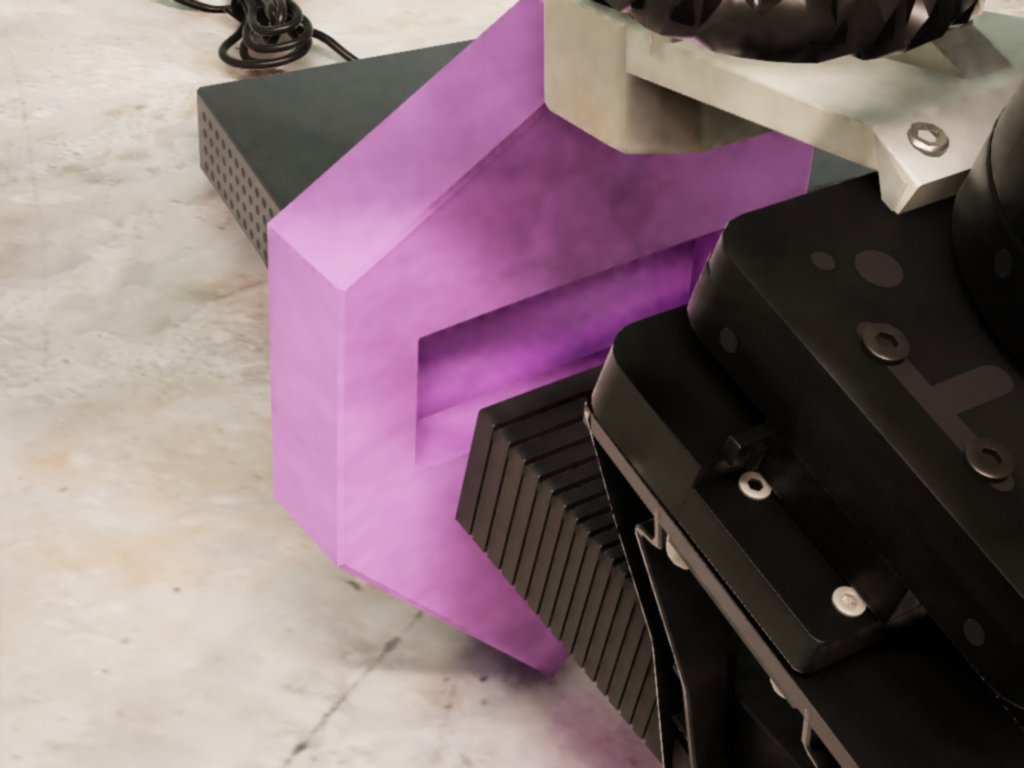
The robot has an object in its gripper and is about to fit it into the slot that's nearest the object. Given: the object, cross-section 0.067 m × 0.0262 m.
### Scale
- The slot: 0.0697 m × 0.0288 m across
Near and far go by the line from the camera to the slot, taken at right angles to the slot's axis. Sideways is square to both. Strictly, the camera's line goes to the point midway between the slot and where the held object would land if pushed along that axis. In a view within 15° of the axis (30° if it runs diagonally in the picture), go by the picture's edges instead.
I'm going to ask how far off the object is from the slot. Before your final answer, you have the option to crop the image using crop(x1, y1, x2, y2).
crop(370, 10, 960, 600)
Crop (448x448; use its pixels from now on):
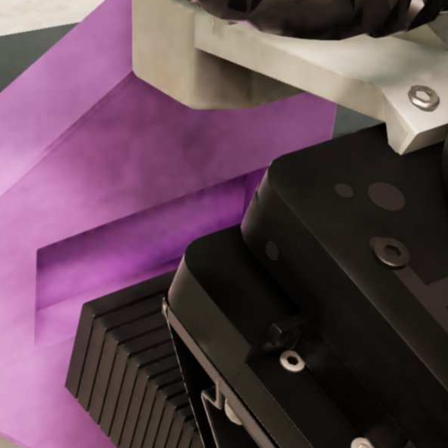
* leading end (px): (196, 299)
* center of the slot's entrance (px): (162, 253)
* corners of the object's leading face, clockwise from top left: (83, 301), (321, 215), (293, 296), (64, 386)
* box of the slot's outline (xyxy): [33, 158, 285, 352]
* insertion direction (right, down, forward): [-0.58, -0.51, 0.64]
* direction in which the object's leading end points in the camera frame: [-0.57, -0.62, 0.54]
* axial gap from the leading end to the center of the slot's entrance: 16.3 mm
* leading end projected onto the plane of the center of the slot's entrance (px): (152, 262)
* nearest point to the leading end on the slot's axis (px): (205, 290)
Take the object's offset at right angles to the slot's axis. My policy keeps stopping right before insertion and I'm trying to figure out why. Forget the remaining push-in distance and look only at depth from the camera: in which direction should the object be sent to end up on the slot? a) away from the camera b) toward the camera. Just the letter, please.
a
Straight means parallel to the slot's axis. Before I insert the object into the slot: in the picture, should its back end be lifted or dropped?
Lifted
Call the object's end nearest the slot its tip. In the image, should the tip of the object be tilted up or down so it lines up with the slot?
down
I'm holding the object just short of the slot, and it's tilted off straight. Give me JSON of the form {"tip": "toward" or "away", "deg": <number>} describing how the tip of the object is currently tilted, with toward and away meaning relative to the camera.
{"tip": "toward", "deg": 7}
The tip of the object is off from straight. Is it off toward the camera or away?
toward
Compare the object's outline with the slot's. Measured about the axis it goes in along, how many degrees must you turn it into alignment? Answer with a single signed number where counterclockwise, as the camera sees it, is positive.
+2 degrees
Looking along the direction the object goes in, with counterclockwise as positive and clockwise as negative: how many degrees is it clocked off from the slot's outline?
-2°
